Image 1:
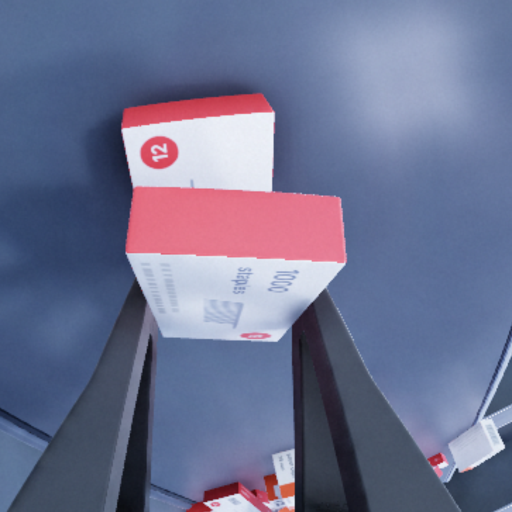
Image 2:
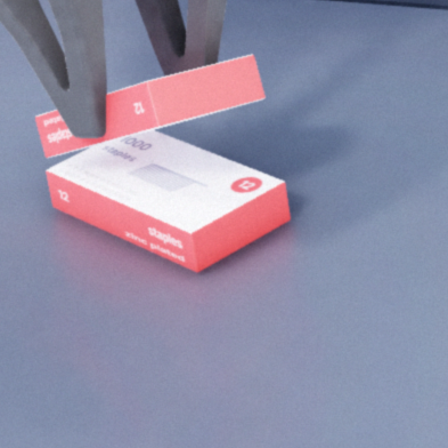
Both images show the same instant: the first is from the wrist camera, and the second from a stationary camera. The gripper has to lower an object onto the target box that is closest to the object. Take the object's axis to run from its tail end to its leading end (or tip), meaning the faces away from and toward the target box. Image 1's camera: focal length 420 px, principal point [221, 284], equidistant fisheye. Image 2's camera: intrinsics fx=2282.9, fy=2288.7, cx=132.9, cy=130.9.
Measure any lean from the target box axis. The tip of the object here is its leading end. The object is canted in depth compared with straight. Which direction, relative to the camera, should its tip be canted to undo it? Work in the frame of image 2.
Away from the camera
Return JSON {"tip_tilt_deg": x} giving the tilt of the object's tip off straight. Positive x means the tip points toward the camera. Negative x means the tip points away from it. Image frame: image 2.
{"tip_tilt_deg": 26}
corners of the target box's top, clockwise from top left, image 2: [42, 168], [136, 121], [287, 181], [190, 234]
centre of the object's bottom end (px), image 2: [152, 129]
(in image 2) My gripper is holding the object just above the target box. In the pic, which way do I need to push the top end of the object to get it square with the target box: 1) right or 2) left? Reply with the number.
1
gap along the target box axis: 17.2 mm
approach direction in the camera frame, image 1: [-0.15, -0.72, 0.68]
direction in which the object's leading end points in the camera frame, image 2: [0.26, 0.97, -0.01]
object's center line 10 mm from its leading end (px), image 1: [226, 300]
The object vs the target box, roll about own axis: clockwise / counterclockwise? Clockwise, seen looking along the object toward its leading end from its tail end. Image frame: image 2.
clockwise
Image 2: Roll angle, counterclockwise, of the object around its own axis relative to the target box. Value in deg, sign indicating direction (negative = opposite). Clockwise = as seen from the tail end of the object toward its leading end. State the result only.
-4
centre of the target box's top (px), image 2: [162, 174]
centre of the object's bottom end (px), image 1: [227, 261]
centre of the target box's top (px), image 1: [207, 229]
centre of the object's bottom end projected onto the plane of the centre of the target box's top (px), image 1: [218, 218]
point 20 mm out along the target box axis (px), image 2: [151, 113]
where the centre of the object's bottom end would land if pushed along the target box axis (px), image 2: [161, 182]
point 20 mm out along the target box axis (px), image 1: [217, 280]
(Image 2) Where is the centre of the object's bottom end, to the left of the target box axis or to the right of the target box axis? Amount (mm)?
left, 0.6 mm
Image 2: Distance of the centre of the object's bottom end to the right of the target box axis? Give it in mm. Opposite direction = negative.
-0.6
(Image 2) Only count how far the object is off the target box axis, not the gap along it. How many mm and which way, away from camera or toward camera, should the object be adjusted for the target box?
4.4 mm away from the camera.
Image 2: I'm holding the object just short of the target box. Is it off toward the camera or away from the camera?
It's off toward the camera.
